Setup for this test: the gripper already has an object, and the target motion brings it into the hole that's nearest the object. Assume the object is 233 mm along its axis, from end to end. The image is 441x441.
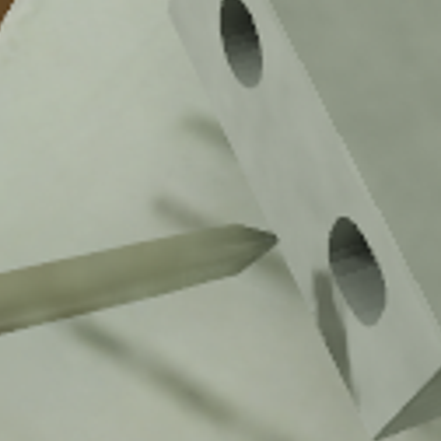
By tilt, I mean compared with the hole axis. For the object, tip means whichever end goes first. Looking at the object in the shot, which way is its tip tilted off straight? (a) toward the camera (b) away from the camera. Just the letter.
b
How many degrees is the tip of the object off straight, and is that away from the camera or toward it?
10°, away from the camera
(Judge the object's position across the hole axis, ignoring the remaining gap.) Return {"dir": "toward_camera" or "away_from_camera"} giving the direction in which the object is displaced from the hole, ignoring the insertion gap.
{"dir": "away_from_camera"}
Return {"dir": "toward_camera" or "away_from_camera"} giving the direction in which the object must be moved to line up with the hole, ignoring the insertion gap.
{"dir": "toward_camera"}
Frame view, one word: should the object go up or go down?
down
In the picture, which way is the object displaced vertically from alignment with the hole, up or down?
Up
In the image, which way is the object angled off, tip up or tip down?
Tip down
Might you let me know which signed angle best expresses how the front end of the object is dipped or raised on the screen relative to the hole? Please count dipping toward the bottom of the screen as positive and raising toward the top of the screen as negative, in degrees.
+3°
